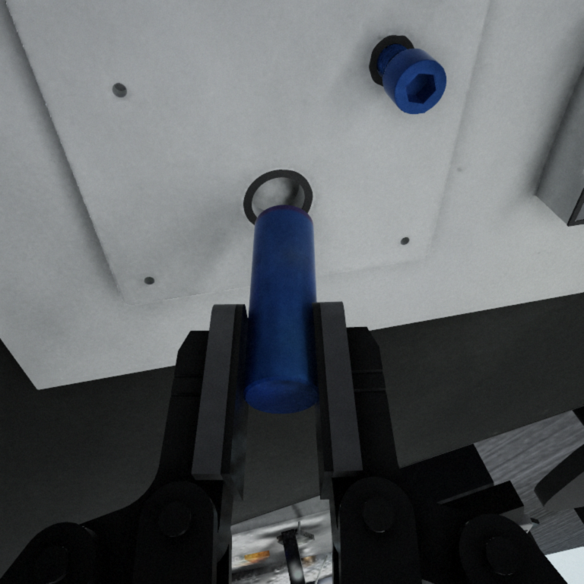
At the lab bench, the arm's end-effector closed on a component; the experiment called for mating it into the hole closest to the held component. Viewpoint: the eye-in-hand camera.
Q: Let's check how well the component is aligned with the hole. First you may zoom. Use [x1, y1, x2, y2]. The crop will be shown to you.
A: [150, 30, 490, 370]
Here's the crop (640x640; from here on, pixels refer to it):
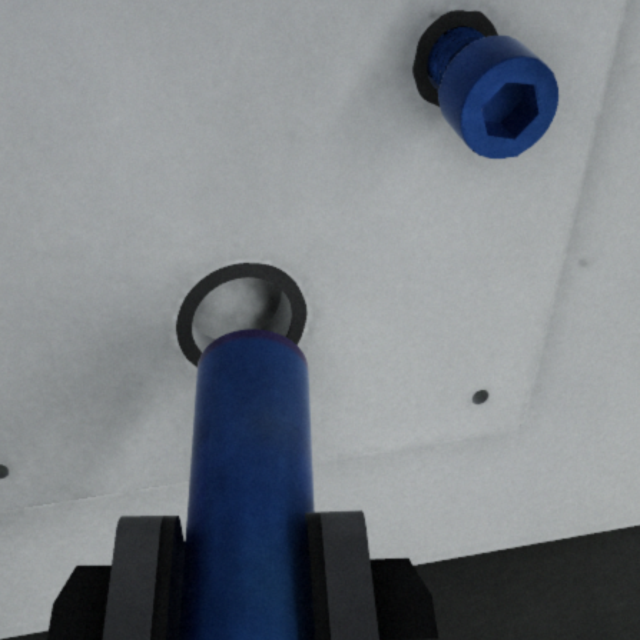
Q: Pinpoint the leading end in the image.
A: (253, 369)
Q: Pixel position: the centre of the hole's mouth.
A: (243, 324)
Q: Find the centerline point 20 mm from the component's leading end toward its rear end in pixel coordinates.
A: (252, 472)
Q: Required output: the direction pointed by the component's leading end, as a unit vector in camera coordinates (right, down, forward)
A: [0.00, -0.77, 0.64]
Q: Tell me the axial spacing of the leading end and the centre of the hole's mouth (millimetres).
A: 18
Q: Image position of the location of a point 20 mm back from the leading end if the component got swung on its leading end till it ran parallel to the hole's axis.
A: (283, 458)
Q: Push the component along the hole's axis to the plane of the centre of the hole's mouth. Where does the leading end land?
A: (230, 303)
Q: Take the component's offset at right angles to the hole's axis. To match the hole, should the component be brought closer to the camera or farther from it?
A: Farther
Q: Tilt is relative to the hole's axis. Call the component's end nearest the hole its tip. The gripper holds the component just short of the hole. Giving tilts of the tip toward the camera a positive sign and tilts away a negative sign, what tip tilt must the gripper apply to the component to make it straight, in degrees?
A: -3°
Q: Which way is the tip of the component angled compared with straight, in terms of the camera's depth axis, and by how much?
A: Toward the camera, 3°
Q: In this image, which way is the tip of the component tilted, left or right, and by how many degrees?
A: Right, 13 degrees
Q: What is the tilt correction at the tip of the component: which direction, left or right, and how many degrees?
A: Left, 13°
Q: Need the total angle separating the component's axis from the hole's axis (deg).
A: 13
